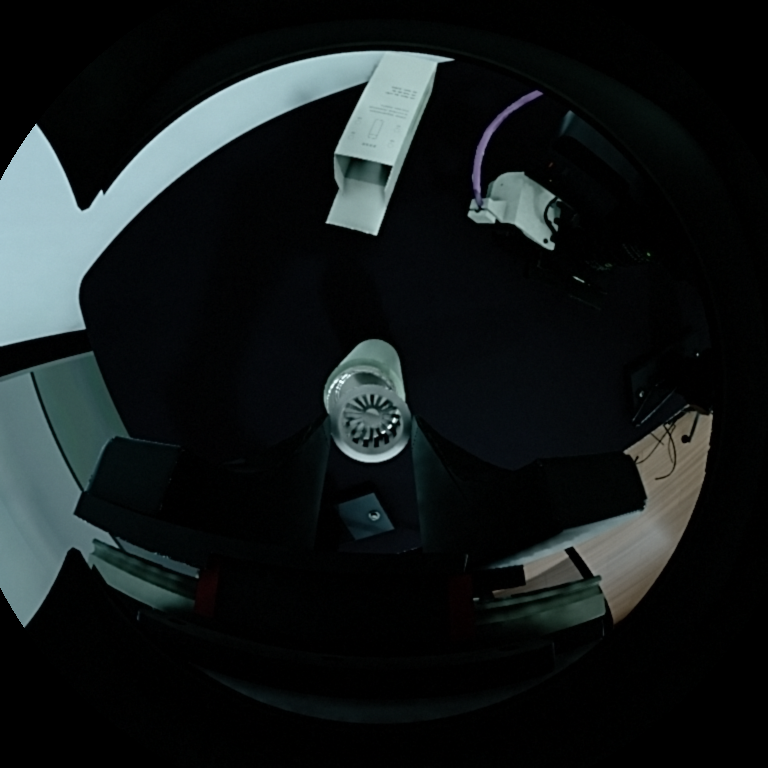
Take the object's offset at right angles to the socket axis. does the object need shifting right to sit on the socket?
no
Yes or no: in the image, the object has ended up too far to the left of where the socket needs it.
No
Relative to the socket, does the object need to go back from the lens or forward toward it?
Back from the lens, 8.7 mm.
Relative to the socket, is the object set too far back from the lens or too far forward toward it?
Too far forward toward the lens, 8.7 mm.
